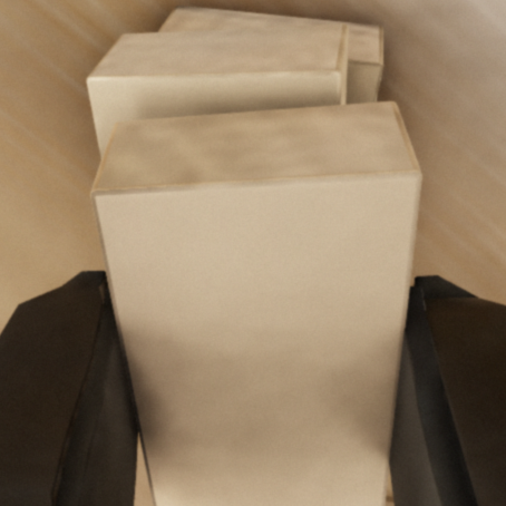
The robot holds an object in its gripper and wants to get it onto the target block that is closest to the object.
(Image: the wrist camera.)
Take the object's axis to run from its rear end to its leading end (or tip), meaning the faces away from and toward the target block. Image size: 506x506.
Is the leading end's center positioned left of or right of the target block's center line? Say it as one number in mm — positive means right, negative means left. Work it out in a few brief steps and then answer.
Leading end at (260, 325), target block at (224, 286)
Gap along the axis ≈ 5.5 mm
Pushed straight on, it lands at (265, 299)
Its miss has a component of 43.0 px right
Scale that way ≈ 7.4 px/mm
Offset = 43.0 / 7.4 = 5.8 mm
Answer: +5.8
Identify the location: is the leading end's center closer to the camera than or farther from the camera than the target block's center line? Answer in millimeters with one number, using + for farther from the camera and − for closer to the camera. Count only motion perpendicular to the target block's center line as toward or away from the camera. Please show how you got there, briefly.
Leading end at (260, 325), target block at (224, 286)
Gap along the axis ≈ 5.5 mm
Pushed straight on, it lands at (265, 299)
Its miss has a component of 2.3 px farther from the camera
Scale that way ≈ 5.64 px/mm
Offset = 2.3 / 5.64 = 0.4 mm
Answer: +0.4
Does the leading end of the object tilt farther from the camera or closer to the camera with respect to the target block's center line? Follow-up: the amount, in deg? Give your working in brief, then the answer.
Leading end at (260, 325)
10 mm back along its center line: (260, 380)
If it were straight, that would be at (248, 380)
The difference has a component of 2.4 px closer to the camera
At about 5.79 px/mm, that's 2.4 / 5.79 = 0.4 mm
Its rear end leans asin(0.4 / 10) = 2° that way, so its leading end points farther from the camera
Answer: 2° farther
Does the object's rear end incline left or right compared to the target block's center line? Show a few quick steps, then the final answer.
Leading end at (260, 325)
10 mm back along its center line: (260, 380)
If it were straight, that would be at (248, 380)
The difference has a component of 11.5 px right
At about 8.47 px/mm, that's 11.5 / 8.47 = 1.4 mm
Its rear end leans asin(1.4 / 10) = 8° that way, so its leading end points left
Answer: Right
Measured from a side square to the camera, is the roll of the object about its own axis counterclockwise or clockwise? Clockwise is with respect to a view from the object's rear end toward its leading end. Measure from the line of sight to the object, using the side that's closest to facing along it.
Counterclockwise
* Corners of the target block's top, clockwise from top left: (81, 76), (343, 68), (331, 445), (149, 424)
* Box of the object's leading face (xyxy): [112, 99, 397, 474]
